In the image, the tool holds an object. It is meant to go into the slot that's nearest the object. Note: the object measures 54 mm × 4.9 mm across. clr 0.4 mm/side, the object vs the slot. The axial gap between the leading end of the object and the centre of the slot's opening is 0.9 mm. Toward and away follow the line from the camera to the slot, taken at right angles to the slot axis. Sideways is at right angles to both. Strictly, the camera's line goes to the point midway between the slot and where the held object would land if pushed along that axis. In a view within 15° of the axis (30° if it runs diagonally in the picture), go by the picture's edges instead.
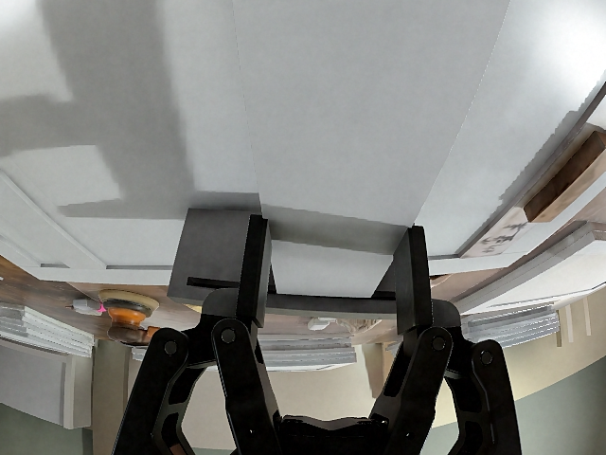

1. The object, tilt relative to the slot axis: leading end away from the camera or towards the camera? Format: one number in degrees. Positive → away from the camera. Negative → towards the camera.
-3.2
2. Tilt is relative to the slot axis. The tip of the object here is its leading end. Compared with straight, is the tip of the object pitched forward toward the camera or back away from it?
The tip is pitched forward toward the camera.
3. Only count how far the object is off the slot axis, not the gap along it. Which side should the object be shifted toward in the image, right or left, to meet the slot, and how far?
Right, 19.7 mm
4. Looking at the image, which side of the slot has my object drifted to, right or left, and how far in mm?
Left, 19.7 mm
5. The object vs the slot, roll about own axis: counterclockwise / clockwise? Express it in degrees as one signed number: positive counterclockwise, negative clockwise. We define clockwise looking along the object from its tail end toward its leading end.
0.4
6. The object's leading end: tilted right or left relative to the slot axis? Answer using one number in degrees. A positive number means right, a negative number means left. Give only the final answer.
2.2
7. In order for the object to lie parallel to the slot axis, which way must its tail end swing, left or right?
Right
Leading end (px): [324, 292]
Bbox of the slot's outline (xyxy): [313, 287, 405, 300]
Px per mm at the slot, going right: 1.7
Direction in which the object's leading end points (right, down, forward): [-0.01, 0.54, 0.84]
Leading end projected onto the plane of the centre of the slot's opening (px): [324, 292]
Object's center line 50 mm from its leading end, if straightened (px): [333, 258]
